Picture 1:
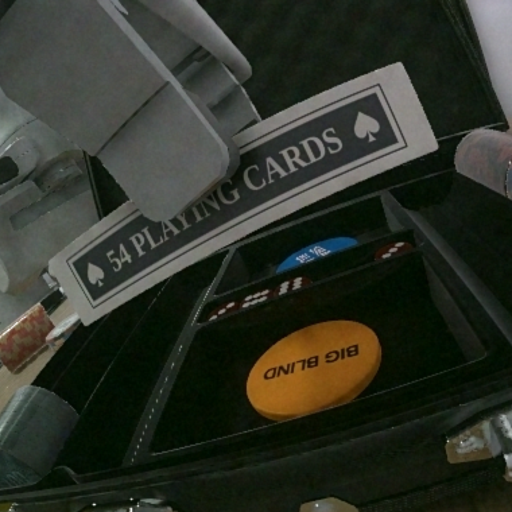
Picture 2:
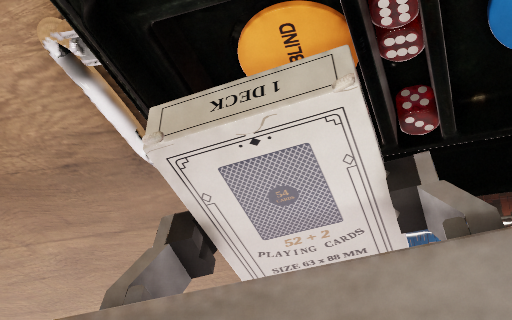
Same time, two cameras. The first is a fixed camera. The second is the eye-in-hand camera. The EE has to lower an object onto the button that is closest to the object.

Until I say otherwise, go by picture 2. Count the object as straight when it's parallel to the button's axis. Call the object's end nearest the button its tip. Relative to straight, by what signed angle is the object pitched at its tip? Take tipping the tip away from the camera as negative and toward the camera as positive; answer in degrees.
-7°

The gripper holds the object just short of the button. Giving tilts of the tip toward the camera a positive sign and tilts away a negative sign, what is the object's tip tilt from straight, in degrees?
-7°

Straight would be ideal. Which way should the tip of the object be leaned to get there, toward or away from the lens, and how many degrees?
Toward the lens, 7°

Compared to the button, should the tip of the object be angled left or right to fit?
Right.

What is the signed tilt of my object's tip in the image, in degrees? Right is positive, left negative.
-5°

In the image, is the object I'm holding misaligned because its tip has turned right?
No

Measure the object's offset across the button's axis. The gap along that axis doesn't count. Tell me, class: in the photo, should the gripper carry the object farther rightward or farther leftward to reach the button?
It should carry it farther rightward.

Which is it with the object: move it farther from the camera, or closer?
Move it closer to the camera, 6 mm.

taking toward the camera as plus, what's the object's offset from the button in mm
-6 mm

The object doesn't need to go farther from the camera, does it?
No, it doesn't.
